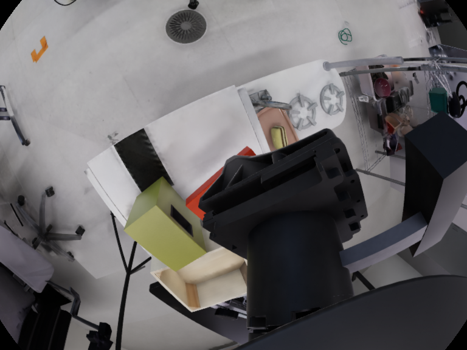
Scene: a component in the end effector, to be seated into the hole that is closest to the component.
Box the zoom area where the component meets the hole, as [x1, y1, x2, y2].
[130, 170, 230, 270]
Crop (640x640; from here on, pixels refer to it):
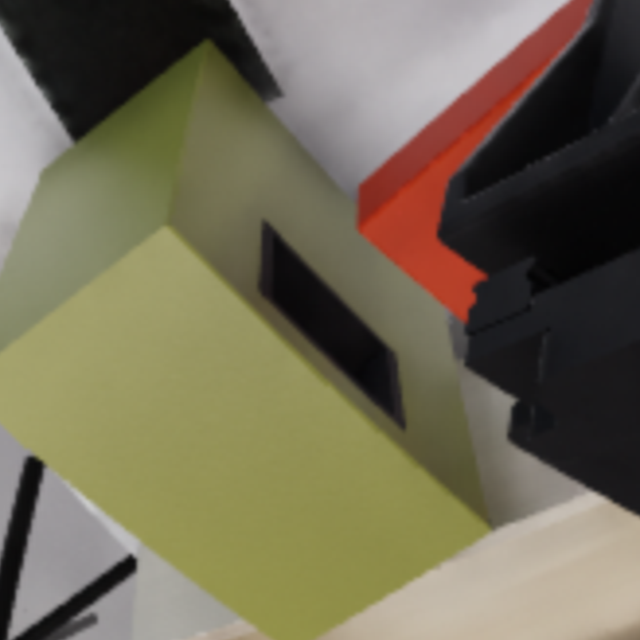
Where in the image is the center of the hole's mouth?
(332, 325)
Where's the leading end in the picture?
(411, 256)
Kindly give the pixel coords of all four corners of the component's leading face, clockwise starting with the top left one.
(355, 186), (462, 280), (468, 328), (354, 230)
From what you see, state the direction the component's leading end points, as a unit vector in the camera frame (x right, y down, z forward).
[-0.76, 0.65, 0.07]
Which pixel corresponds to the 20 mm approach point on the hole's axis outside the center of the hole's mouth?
(420, 264)
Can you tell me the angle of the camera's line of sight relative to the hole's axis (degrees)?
70°
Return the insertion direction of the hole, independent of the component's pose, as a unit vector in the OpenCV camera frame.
[-0.81, 0.58, -0.01]
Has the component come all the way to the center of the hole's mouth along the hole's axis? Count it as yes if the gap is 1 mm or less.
No
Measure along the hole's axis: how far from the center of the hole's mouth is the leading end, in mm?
19 mm
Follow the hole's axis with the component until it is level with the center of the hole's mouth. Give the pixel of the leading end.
(327, 316)
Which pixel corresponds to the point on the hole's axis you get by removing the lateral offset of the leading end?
(417, 266)
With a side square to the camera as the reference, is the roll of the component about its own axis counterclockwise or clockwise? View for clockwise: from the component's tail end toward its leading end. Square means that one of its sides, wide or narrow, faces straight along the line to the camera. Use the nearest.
Counterclockwise
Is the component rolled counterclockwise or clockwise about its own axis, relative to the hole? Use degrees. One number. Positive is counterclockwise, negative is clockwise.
-2
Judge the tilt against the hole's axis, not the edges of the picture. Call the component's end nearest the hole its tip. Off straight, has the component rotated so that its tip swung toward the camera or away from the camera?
Away from the camera
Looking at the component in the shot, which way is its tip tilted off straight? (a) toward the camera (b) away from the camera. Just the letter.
b
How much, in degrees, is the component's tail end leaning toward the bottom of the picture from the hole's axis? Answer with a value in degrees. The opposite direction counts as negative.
-5
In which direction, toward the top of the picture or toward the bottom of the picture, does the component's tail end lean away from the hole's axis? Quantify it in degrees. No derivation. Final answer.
Up, 5°
